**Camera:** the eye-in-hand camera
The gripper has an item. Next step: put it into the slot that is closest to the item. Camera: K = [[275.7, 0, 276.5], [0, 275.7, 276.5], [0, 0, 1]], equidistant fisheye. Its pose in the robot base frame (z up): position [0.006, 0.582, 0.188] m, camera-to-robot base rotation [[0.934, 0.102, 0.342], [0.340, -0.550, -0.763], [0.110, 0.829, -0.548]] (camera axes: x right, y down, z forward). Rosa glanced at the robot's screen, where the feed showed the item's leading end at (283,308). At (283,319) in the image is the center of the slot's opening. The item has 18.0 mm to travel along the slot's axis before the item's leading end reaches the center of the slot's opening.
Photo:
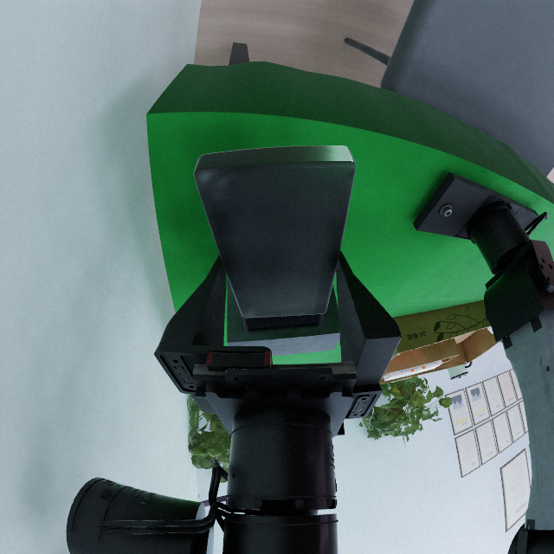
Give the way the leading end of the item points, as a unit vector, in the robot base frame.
[0.39, -0.92, 0.00]
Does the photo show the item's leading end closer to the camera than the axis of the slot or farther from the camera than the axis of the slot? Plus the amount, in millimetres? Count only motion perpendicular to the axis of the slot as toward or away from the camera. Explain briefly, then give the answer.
Leading end at (283,308), slot at (283,319)
Gap along the axis ≈ 18.0 mm
Pushed straight in, it lands at (283,316)
Its miss has a component of 3.0 px farther from the camera
Scale that way ≈ 0.9 px/mm
Offset = 3.0 / 0.9 = 3.3 mm
=> Farther, 3.3 mm
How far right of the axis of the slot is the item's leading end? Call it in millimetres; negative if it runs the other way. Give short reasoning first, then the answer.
Leading end at (283,308), slot at (283,319)
Gap along the axis ≈ 18.0 mm
Pushed straight in, it lands at (283,316)
Its miss has a component of 0.2 px right
Scale that way ≈ 1.0 px/mm
Offset = 0.2 / 1.0 = 0.2 mm
=> 0.2
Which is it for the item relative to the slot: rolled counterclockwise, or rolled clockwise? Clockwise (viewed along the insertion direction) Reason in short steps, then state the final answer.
Across its leading end, its midline runs from (243,310) to (324,306)
Matched to the slot, that would run from (243,312) to (324,304)
So it's rolled about 2° clockwise
=> Clockwise
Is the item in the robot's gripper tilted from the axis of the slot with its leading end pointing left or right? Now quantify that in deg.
Right, 1 degree
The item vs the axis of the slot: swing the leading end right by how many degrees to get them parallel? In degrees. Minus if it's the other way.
-1
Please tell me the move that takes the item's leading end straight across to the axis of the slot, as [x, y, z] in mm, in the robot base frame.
[-0.5, -0.2, 3.2]
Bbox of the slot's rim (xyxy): [243, 307, 325, 331]
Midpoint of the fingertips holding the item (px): (281,266)
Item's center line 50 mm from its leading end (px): (282,280)
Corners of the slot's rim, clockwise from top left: (243,313), (322,307), (325,324), (243,331)
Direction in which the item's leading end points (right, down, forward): [0.05, 0.55, 0.84]
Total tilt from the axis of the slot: 1 degree
